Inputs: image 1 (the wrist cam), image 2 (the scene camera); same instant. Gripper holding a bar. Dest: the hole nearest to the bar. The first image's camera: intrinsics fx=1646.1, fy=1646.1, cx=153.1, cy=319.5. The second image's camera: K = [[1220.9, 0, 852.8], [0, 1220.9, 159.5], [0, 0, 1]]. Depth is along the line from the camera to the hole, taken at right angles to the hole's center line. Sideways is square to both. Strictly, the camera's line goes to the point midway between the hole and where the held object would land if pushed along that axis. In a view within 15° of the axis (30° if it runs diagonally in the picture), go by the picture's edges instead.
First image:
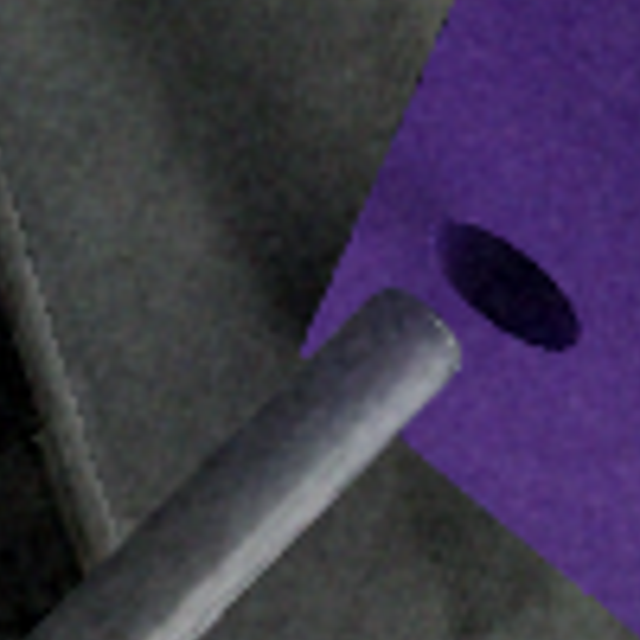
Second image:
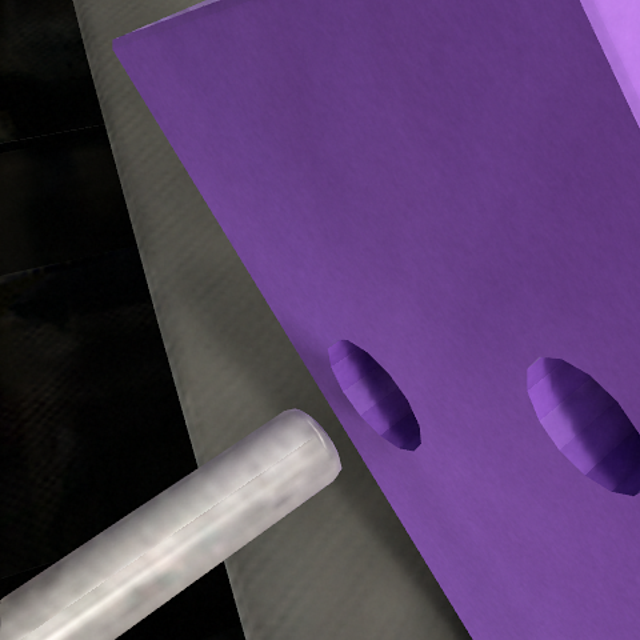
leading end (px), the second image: (321, 437)
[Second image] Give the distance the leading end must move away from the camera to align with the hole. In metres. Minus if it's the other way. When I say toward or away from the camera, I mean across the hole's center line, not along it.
-0.0032
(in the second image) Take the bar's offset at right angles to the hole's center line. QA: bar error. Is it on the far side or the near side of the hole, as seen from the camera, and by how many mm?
Far side, 3.2 mm
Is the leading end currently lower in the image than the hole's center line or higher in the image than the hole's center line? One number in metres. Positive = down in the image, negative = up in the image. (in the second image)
0.0003
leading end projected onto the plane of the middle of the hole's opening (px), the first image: (470, 269)
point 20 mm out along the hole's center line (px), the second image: (204, 519)
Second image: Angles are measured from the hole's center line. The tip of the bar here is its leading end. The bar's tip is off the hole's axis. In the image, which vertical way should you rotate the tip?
Up
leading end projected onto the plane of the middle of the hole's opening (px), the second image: (367, 403)
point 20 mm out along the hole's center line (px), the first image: (347, 468)
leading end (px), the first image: (425, 321)
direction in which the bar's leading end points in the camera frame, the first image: [0.70, -0.66, 0.26]
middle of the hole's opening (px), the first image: (503, 287)
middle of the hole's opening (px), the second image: (374, 395)
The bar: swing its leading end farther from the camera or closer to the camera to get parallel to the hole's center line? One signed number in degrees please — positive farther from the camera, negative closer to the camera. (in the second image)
3
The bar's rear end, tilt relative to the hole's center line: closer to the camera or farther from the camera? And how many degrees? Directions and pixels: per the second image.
farther, 3°
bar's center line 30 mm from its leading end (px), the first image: (166, 582)
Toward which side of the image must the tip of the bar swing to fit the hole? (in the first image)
Left
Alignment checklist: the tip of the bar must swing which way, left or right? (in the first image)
left
